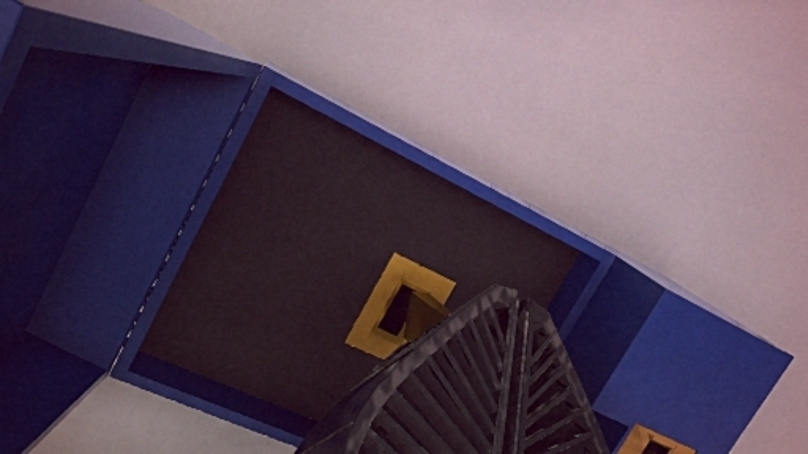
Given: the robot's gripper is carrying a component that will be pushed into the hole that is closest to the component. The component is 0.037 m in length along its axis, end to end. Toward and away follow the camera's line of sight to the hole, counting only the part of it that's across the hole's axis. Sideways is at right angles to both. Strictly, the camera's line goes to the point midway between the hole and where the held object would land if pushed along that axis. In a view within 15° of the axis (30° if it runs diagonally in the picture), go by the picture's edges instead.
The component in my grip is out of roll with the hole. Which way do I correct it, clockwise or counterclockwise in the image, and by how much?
Clockwise, by 18°.
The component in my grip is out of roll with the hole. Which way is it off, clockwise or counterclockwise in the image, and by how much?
Counterclockwise, by 18°.
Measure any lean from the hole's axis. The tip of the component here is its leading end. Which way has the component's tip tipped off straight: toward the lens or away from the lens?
Away from the lens, by 5°.
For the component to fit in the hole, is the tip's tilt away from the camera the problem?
Yes
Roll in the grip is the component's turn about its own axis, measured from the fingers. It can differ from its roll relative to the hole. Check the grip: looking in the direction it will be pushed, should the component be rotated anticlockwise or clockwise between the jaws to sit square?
It should be rotated clockwise between the jaws.
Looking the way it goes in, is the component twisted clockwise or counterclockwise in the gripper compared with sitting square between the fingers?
It's twisted counterclockwise in the gripper.
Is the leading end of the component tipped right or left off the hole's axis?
left
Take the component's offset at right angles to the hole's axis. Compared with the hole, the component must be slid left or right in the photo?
Left
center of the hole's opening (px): [400, 312]
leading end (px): [415, 315]
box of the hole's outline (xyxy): [372, 281, 428, 343]
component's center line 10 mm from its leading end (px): [427, 326]
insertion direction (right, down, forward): [-0.17, -0.27, 0.95]
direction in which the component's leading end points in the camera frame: [-0.25, -0.13, 0.96]
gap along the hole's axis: 4.9 mm
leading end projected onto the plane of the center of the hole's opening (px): [412, 307]
